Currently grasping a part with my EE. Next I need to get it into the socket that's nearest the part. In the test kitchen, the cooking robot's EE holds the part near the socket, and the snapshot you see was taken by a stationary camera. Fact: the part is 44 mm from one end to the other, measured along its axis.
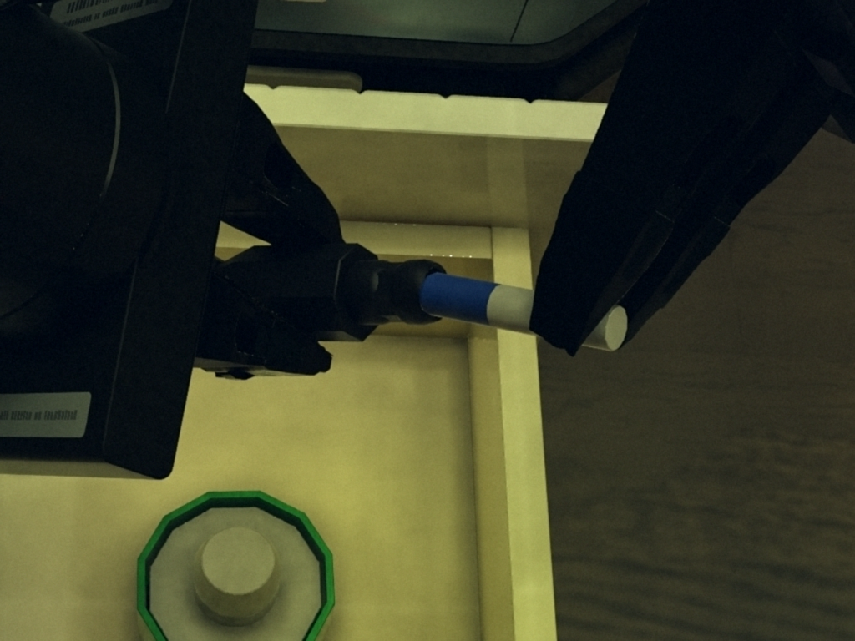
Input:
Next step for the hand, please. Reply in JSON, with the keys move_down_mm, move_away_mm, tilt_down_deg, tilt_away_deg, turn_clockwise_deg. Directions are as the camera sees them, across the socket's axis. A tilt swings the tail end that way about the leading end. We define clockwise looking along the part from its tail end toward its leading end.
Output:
{"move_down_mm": -0.1, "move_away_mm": 7.2, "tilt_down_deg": -9, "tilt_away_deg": 4, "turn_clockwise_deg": 0}
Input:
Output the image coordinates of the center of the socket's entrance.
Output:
(436, 292)
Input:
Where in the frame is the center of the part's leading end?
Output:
(429, 292)
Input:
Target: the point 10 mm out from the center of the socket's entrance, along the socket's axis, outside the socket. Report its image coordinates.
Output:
(478, 292)
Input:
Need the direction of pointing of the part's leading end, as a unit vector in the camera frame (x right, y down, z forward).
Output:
[-0.82, -0.17, 0.54]
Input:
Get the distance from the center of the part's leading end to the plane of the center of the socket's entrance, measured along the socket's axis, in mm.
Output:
2.4
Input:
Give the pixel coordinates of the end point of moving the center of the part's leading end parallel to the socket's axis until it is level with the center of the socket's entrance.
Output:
(419, 292)
